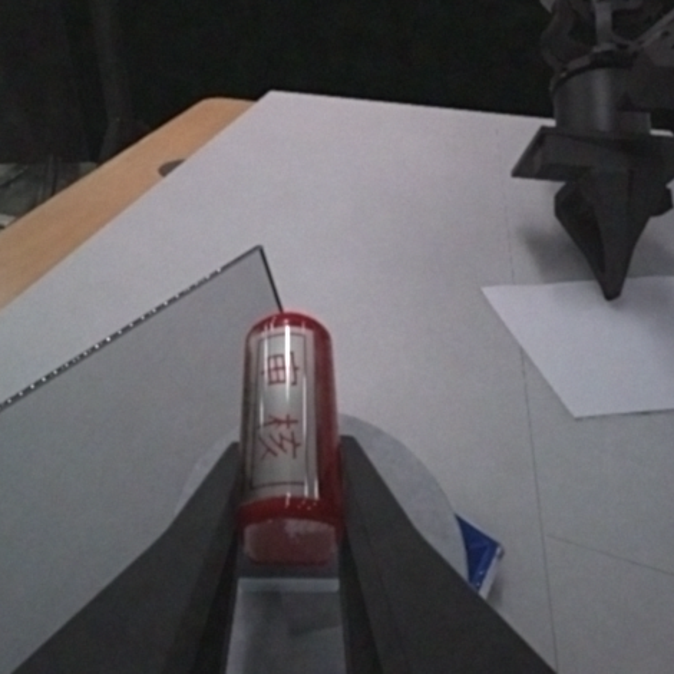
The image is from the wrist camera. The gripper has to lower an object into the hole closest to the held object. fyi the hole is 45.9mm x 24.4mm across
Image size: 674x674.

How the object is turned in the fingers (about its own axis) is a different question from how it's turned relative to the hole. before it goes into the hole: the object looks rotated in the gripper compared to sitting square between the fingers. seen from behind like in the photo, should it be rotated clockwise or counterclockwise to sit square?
clockwise
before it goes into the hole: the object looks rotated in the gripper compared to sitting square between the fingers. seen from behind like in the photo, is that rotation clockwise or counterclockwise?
counterclockwise
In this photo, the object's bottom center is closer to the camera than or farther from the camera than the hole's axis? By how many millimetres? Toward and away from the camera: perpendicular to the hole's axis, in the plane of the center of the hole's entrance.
1 mm farther
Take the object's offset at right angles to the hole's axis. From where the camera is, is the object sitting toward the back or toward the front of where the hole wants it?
back
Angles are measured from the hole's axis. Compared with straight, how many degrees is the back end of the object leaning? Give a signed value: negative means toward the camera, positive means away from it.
-17°
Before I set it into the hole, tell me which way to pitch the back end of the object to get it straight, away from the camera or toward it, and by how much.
Away from the camera by 17°
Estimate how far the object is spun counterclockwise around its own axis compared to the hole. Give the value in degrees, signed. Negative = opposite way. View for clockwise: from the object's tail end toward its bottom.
-11
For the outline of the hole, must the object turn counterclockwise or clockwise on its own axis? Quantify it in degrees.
11° counterclockwise
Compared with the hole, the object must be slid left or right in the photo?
Right
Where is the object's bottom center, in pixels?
(287,485)
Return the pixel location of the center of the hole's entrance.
(314,527)
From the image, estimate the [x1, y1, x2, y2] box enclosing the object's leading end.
[238, 401, 339, 591]
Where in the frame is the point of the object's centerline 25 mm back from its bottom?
(288,452)
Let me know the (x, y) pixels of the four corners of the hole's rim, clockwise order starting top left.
(258,459), (334,447), (387,615), (287,637)
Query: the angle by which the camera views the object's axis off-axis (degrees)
15
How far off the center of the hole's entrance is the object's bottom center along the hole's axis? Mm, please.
16 mm
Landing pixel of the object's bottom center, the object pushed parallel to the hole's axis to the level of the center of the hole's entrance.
(286,520)
